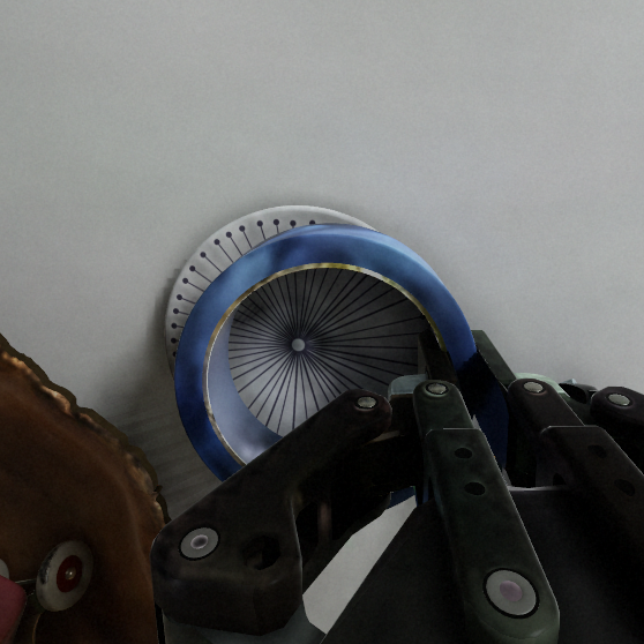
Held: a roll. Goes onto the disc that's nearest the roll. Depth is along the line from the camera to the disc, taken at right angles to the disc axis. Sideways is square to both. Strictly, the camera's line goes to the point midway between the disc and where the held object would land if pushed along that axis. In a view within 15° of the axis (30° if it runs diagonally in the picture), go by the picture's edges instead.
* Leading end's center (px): [330, 353]
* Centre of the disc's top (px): [297, 345]
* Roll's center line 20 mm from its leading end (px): [327, 379]
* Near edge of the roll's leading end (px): [382, 232]
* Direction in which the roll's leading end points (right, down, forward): [-0.01, -0.15, 0.99]
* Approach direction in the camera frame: [0.07, -0.15, 0.99]
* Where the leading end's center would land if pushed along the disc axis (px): [332, 348]
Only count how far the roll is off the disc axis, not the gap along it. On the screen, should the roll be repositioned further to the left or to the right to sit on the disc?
It should be repositioned further to the left.
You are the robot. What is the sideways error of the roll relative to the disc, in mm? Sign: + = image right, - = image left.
+12.3 mm
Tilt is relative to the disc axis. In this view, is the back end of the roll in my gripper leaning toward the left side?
No
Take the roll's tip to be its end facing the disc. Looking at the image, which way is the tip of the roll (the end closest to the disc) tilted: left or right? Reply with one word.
left
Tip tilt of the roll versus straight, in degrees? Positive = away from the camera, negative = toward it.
+2°
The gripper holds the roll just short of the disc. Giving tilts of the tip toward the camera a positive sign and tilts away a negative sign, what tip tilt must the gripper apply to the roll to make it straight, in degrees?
+2°
